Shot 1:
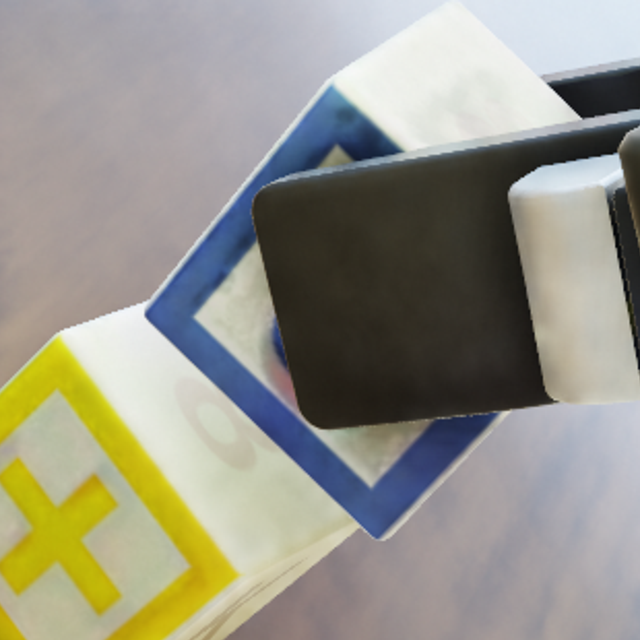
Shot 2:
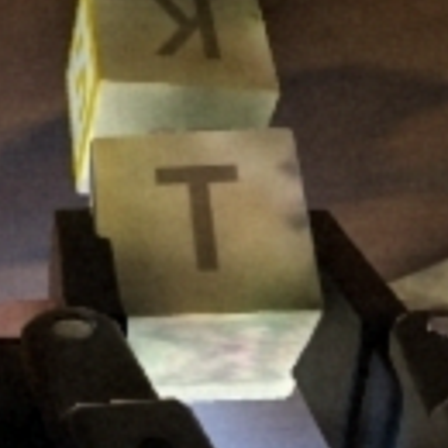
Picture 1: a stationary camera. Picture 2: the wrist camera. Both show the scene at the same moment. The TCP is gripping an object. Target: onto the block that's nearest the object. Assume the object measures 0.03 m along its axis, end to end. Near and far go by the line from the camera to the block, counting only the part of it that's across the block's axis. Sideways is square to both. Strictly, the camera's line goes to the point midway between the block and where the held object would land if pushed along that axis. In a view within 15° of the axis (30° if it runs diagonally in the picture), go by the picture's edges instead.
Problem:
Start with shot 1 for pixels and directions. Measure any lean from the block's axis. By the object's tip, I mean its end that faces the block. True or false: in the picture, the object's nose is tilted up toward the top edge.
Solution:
False
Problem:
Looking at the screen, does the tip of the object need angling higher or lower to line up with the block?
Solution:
Higher
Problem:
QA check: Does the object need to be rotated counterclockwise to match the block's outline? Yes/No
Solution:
No
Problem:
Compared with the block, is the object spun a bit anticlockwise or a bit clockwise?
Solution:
anticlockwise
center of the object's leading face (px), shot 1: (320, 374)
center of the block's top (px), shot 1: (235, 415)
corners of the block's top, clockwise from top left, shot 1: (57, 328), (222, 264), (398, 495), (249, 584)
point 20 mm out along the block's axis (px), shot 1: (370, 293)
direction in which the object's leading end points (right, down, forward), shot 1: [-0.56, 0.61, 0.56]
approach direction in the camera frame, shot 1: [-0.62, 0.54, 0.57]
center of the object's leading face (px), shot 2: (183, 185)
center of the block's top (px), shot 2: (173, 147)
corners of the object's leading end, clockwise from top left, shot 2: (88, 132), (294, 124), (265, 232), (87, 238)
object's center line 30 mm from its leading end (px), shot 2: (203, 359)
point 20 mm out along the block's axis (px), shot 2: (187, 244)
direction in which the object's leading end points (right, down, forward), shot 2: [-0.01, -0.84, 0.54]
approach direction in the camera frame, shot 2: [-0.01, -0.78, 0.62]
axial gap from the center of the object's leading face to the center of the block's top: 0.0104 m
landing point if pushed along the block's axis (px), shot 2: (176, 136)
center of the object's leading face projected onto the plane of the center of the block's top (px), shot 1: (252, 436)
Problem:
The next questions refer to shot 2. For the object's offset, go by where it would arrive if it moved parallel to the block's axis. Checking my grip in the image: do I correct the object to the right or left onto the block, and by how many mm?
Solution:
Left, 0.6 mm
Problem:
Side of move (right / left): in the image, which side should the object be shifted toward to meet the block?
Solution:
Left
